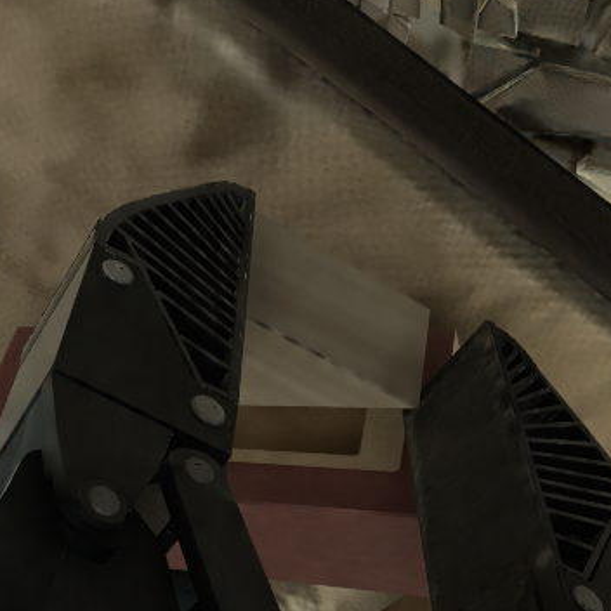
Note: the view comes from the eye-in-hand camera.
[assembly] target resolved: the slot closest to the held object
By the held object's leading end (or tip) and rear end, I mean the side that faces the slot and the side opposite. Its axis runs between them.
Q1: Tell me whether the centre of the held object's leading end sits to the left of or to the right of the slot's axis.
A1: Right
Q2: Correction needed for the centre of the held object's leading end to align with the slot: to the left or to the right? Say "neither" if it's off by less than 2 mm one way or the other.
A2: Left
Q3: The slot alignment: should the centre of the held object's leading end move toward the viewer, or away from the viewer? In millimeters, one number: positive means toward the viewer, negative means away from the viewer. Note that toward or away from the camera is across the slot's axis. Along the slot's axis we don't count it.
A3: -18
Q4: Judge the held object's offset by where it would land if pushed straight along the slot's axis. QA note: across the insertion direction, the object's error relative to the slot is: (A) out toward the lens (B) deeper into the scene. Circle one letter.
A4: A
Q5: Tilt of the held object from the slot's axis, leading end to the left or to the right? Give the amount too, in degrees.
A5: Left, 2 degrees
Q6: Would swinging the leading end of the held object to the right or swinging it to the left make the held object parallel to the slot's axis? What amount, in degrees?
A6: Right, 2 degrees
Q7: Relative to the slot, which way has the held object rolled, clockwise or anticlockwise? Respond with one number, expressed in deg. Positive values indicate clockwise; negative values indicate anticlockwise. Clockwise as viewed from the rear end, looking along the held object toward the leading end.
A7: -2
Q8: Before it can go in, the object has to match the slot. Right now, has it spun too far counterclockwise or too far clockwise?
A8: counterclockwise
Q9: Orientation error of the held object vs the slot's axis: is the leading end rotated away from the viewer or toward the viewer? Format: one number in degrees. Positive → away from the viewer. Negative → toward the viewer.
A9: -1
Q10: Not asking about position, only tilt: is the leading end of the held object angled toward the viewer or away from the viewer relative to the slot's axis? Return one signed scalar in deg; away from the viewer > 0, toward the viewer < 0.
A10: -1
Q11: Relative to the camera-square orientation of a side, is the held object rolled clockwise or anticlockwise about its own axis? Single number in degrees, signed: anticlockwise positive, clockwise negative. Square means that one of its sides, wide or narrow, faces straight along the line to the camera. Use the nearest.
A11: -29
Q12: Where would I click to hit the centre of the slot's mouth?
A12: [210, 396]
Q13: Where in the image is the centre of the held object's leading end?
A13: [245, 357]
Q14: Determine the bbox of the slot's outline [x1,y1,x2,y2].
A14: [52, 347, 377, 455]
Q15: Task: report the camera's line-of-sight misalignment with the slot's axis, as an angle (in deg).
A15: 41 degrees
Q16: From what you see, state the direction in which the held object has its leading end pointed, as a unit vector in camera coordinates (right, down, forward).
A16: [0.30, 0.70, 0.65]
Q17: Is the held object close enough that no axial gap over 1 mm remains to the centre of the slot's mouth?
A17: No
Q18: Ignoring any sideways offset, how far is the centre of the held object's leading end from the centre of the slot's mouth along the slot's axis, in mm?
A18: 27 mm
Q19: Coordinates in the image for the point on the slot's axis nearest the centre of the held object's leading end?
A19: [172, 321]
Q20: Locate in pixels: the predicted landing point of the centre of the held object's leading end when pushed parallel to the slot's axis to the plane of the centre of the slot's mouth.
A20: [279, 433]
